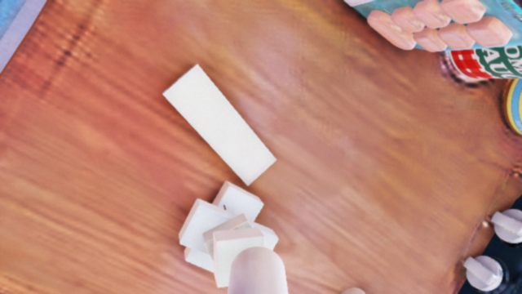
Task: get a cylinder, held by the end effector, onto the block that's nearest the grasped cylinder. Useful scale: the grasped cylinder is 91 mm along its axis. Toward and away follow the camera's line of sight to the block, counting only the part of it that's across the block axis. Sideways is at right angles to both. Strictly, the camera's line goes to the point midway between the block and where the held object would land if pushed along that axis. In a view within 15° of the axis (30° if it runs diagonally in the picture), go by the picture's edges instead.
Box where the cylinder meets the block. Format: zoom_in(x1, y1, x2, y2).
zoom_in(190, 184, 300, 294)
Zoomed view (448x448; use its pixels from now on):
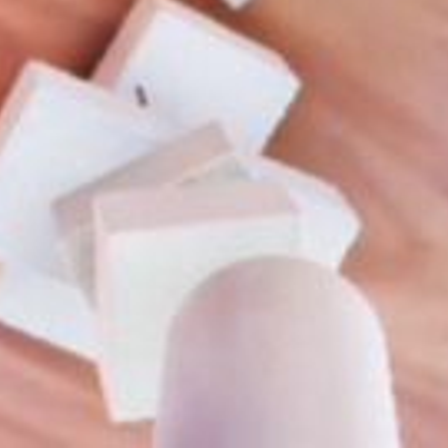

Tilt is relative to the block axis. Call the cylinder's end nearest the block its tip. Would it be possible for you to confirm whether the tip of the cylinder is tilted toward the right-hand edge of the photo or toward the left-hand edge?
It is tilted toward the right-hand edge.

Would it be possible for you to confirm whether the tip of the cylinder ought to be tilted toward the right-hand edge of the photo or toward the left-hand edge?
It ought to be tilted toward the left-hand edge.

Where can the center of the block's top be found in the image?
[208, 318]

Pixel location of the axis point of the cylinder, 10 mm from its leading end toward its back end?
[274, 394]

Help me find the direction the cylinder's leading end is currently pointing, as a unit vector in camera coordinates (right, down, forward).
[0.00, -0.21, 0.98]

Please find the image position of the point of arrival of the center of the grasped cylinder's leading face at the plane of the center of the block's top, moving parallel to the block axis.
[249, 301]
